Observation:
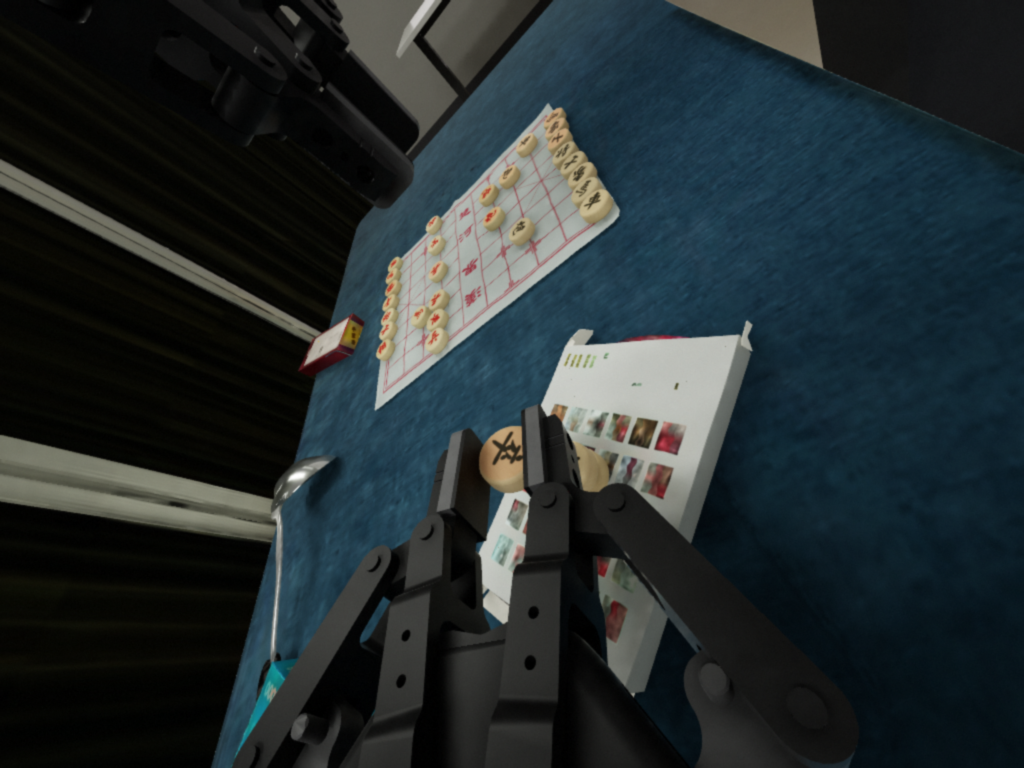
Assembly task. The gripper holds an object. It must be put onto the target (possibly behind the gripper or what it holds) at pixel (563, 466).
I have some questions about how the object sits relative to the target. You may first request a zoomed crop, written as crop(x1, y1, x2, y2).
crop(440, 400, 610, 570)
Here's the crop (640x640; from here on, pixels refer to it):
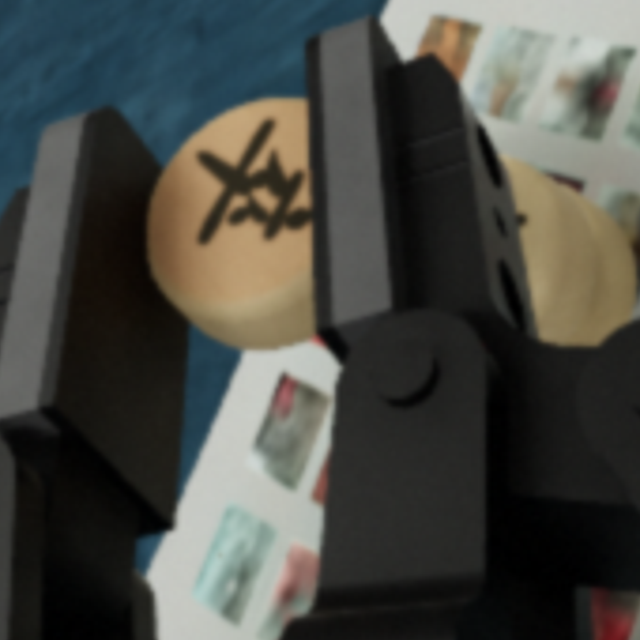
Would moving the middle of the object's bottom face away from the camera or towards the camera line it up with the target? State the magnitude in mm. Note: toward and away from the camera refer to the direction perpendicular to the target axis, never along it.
2.0 mm away
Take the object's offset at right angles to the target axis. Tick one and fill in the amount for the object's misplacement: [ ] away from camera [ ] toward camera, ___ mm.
Toward camera, 2.0 mm
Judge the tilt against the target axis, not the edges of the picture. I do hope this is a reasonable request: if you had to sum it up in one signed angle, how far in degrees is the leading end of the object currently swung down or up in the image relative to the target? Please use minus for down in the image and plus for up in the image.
-16°
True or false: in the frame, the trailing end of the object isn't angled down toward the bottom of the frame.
True
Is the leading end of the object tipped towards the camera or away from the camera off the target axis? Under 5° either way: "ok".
Away
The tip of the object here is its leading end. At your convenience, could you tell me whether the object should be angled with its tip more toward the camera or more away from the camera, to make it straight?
Toward
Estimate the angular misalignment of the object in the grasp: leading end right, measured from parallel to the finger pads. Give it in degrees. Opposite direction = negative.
0
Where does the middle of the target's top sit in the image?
(465, 250)
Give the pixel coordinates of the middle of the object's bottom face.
(289, 243)
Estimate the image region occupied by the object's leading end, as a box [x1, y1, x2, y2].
[183, 140, 402, 356]
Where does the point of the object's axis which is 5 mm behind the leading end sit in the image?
(269, 219)
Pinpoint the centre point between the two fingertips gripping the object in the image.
(246, 174)
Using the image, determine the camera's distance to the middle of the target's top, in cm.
18.2 cm
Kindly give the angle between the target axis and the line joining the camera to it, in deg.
39
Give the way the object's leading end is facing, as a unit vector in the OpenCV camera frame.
[0.43, 0.62, 0.66]
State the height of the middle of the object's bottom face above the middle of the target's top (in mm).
29.5
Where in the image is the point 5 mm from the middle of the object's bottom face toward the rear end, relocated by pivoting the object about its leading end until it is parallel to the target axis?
(258, 228)
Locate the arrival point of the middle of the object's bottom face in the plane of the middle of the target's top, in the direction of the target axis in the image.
(450, 317)
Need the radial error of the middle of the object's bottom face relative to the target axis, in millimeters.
8.0
